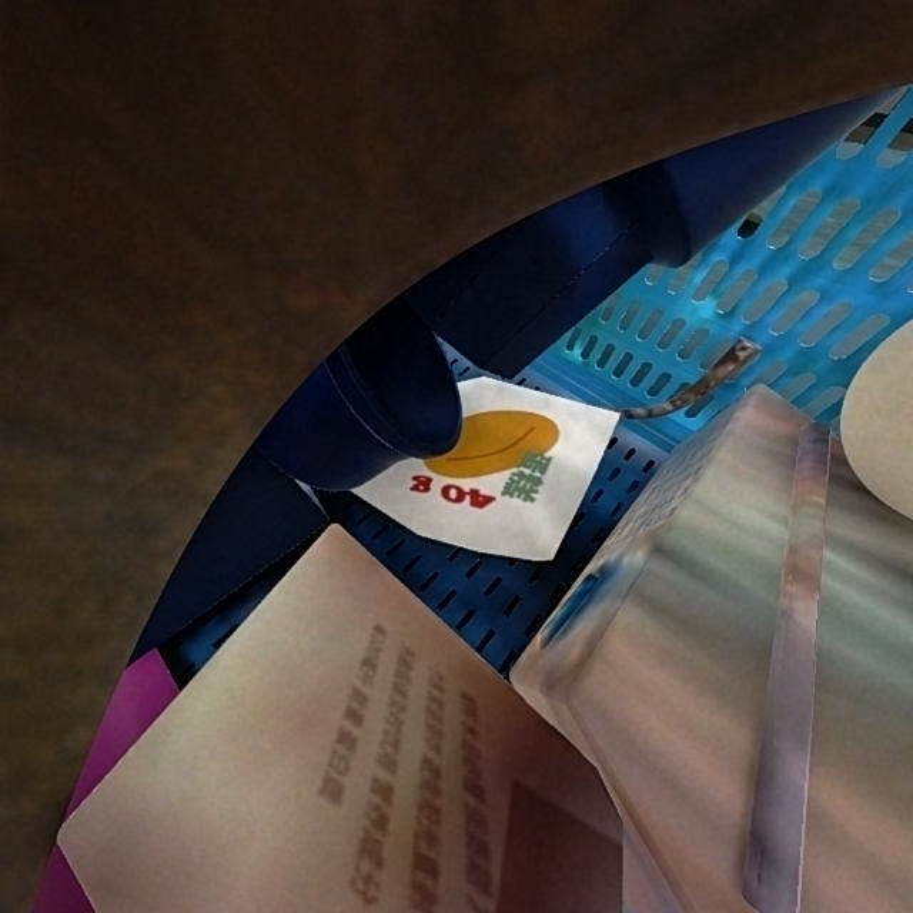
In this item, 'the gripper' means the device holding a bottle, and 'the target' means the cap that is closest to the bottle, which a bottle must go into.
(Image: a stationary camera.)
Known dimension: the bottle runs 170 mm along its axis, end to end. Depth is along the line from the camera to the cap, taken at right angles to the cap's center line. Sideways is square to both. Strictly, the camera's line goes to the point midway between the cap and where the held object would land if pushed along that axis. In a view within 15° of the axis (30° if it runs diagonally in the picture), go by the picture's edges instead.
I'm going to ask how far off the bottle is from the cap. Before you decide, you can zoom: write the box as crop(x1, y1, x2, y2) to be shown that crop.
crop(200, 70, 600, 470)
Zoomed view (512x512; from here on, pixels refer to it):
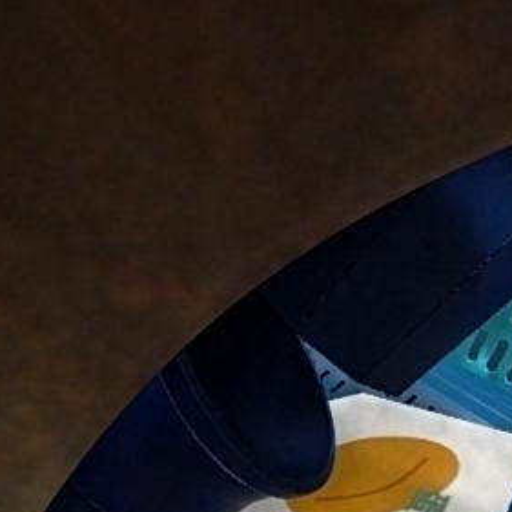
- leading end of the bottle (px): (322, 294)
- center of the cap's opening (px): (269, 371)
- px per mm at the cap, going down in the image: 5.7
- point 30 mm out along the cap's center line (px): (423, 284)
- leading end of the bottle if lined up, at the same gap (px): (341, 330)
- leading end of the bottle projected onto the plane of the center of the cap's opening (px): (250, 340)

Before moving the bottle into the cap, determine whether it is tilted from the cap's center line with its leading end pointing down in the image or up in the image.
down

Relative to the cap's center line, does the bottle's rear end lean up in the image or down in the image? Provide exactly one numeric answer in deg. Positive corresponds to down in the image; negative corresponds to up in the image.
-16.9

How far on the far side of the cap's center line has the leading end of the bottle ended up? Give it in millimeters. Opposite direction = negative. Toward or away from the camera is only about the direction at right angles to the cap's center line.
-0.4

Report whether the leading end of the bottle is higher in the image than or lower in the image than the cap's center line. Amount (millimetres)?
6.2 mm higher

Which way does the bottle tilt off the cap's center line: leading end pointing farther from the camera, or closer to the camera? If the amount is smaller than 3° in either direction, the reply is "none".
none

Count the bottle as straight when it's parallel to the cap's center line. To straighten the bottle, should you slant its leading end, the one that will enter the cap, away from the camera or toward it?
toward
